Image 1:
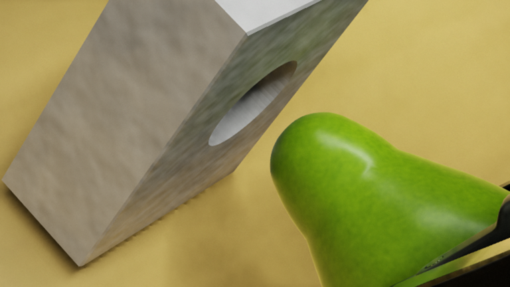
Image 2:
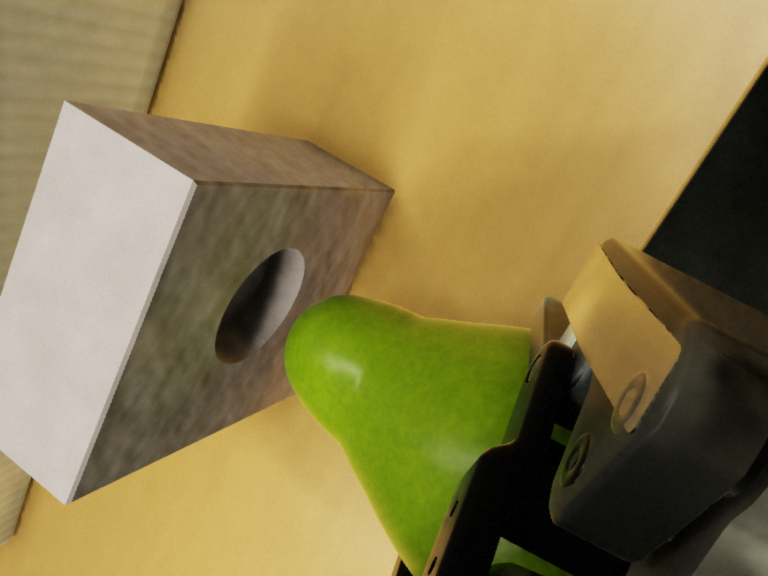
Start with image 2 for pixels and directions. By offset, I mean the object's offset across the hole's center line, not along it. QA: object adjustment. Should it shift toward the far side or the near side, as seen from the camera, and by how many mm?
Far side, 1.8 mm
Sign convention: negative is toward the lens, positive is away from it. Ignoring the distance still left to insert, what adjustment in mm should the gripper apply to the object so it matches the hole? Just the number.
1.8
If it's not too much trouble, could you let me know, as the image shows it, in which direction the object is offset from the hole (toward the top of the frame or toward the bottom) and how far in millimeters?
Toward the top of the frame, 1.6 mm
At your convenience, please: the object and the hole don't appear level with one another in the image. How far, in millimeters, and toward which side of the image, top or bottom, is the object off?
Toward the top, 1.6 mm
